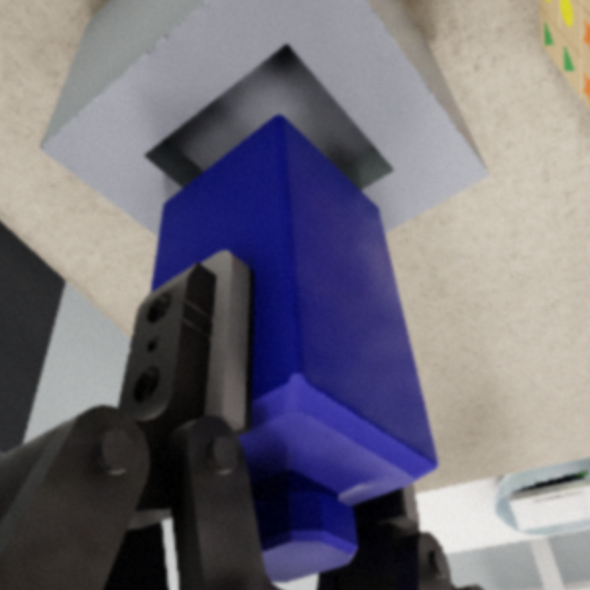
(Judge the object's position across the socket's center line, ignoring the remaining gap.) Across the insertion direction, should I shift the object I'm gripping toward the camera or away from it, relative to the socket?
I should shift it toward the camera.

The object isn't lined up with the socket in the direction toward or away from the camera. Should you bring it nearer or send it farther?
Nearer

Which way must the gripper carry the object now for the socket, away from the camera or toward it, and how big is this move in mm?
Toward the camera, 12 mm.

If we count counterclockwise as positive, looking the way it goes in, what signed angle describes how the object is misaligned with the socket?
3°
